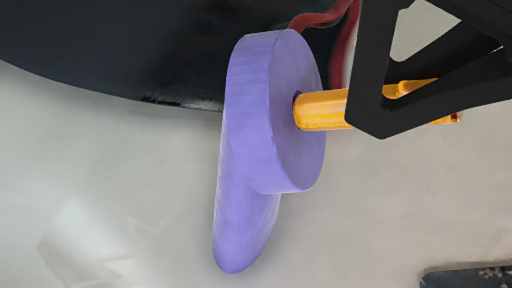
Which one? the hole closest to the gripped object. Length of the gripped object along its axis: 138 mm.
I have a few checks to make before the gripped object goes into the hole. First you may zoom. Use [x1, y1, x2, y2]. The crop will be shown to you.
[260, 60, 360, 160]
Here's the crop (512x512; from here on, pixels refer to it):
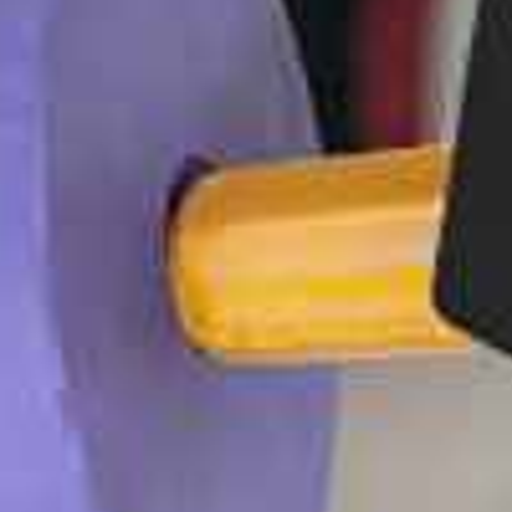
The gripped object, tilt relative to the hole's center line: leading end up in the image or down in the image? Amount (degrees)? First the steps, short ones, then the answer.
Leading end at (191, 270)
10 mm back along its center line: (337, 257)
If it were straight, that would be at (337, 256)
The difference has a component of 1.4 px down in the image
At about 15.61 px/mm, that's 1.4 / 15.61 = 0.1 mm
Its rear end leans asin(0.1 / 10) = 1° that way, so its leading end points up in the image
Final answer: Up, 1°
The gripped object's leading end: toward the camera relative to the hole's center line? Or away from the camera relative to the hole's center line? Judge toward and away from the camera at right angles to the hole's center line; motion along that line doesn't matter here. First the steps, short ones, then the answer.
Leading end at (191, 270), hole at (203, 256)
Gap along the axis ≈ 0.8 mm
Pushed straight in, it lands at (180, 271)
Its miss has a component of 24.5 px toward the camera
Scale that way ≈ 5.33 px/mm
Offset = 24.5 / 5.33 = 4.6 mm
Final answer: Toward
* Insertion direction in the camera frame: [-0.92, 0.08, 0.39]
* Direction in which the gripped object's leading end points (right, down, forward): [-0.92, 0.07, 0.38]
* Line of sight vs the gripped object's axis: 70°
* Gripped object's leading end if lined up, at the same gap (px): (214, 255)
